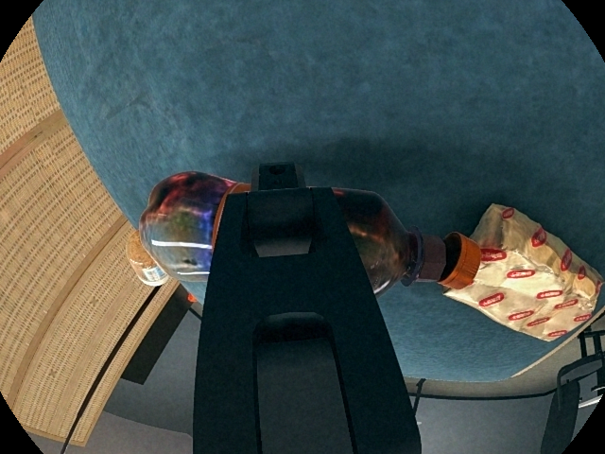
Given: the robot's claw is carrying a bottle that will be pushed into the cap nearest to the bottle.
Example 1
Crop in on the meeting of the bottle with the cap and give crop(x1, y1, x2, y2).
crop(320, 150, 490, 320)
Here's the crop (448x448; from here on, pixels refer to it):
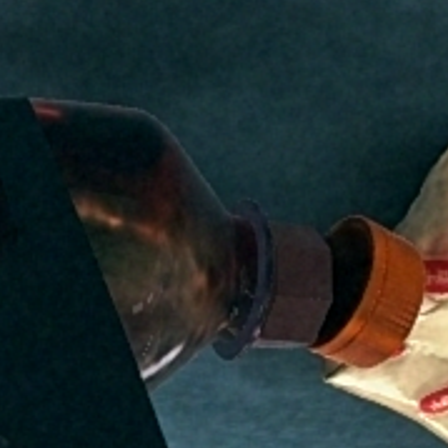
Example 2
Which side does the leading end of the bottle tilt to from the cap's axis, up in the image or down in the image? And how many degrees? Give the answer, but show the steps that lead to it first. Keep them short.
Leading end at [303, 288]
30 mm back along its center line: [167, 273]
If it were straight, that would be at [177, 233]
The difference has a component of 40.0 px down in the image
At about 5.19 px/mm, that's 40.0 / 5.19 = 7.7 mm
Its tail end leans asin(7.7 / 30) = 15° that way, so its leading end points up in the image
=> 15° up
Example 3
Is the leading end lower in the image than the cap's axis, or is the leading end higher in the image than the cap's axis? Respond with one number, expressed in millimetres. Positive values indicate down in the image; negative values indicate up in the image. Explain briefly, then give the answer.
Leading end at [303, 288], cap at [331, 281]
Gap along the axis ≈ 8.4 mm
Pushed straight in, it lands at [334, 303]
Its miss has a component of 18.5 px down in the image
Scale that way ≈ 4.77 px/mm
Offset = 18.5 / 4.77 = 3.9 mm
=> 3.9
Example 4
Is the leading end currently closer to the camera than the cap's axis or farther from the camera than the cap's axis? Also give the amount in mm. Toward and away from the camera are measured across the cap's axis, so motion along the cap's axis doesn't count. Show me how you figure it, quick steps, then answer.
Leading end at [303, 288], cap at [331, 281]
Gap along the axis ≈ 8.4 mm
Pushed straight in, it lands at [334, 303]
Its miss has a component of 11.1 px closer to the camera
Scale that way ≈ 2.18 px/mm
Offset = 11.1 / 2.18 = 5.1 mm
=> 5.1 mm closer
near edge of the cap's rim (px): [360, 293]
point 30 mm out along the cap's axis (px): [215, 228]
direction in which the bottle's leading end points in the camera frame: [0.99, 0.13, -0.09]
